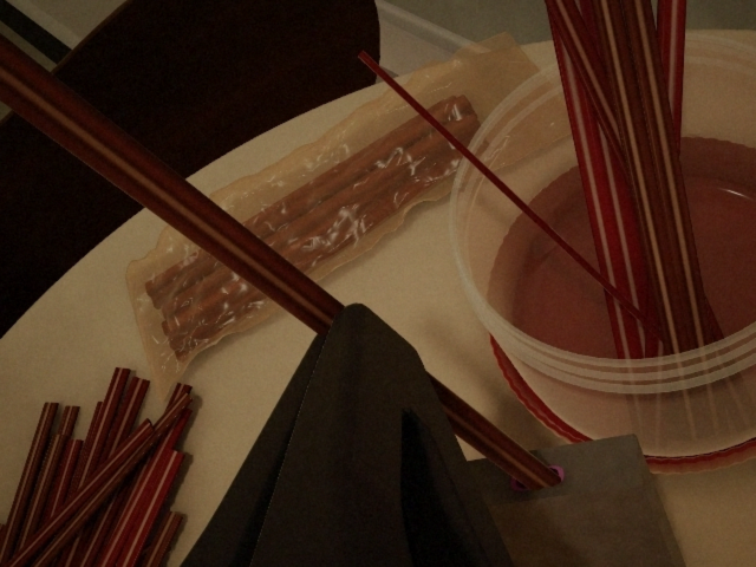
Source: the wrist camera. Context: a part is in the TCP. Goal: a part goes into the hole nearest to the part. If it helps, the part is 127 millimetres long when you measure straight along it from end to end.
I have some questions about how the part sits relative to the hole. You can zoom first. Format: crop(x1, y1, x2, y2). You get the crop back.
crop(420, 350, 620, 550)
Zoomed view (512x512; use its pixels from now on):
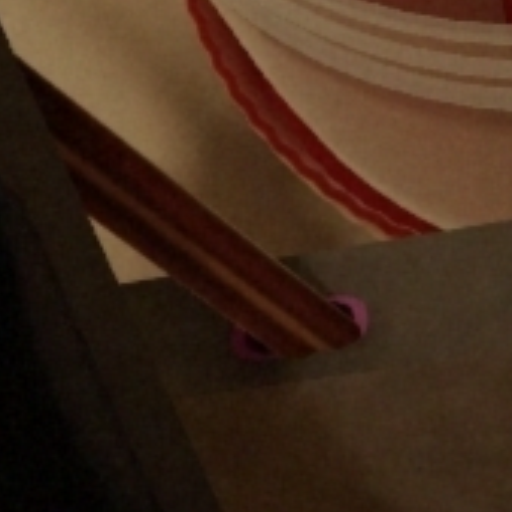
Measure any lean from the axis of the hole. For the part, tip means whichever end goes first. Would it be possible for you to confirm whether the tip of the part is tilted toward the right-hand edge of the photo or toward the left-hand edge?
It is tilted toward the right-hand edge.
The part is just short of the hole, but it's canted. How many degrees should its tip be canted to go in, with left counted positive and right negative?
+14°
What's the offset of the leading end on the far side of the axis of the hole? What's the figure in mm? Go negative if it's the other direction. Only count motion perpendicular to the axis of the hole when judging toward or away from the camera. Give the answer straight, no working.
-2.6
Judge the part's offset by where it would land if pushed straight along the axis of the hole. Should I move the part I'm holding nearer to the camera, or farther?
I should move it farther.
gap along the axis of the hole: 1.2 mm
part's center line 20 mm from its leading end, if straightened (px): [227, 164]
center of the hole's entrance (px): [298, 328]
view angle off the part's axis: 33°
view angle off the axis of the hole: 37°
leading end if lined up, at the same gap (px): [293, 318]
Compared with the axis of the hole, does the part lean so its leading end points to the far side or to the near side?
far side
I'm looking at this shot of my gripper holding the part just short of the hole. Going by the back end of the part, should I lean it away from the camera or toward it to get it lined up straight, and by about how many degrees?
Away from the camera, 6°
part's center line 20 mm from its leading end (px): [173, 230]
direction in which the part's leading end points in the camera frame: [0.58, 0.49, 0.65]
